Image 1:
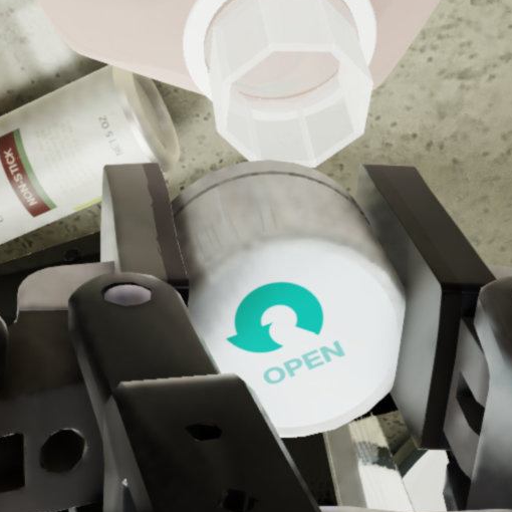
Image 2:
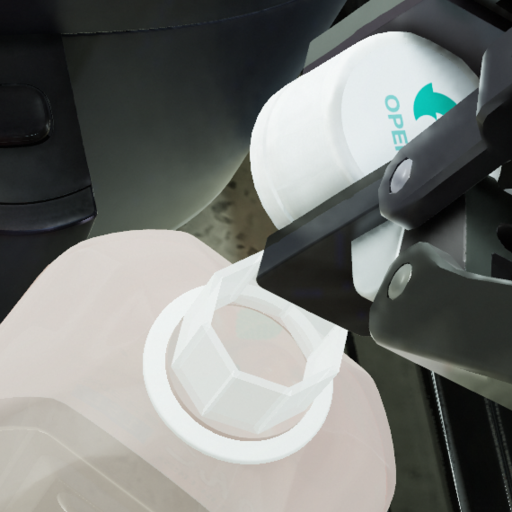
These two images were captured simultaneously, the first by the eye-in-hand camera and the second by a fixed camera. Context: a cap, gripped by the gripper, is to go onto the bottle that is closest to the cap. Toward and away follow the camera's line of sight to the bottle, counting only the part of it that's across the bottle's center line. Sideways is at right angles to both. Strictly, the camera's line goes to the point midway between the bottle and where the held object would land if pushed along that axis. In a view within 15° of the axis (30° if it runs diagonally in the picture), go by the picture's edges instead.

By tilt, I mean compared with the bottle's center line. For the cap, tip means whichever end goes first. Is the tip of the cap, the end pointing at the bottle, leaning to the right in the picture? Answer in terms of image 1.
No
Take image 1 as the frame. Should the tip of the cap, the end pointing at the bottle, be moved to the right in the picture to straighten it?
Yes
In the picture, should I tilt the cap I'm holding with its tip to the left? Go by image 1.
No
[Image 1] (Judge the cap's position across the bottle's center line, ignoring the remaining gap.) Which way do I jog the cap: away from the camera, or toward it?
toward
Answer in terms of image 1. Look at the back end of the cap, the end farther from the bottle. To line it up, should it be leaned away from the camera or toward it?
Away
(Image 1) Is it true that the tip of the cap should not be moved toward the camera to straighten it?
No
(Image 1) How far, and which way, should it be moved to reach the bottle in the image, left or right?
10 mm right
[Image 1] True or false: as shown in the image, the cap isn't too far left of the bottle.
False
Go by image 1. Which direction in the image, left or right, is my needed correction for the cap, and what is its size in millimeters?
Right, 10 mm
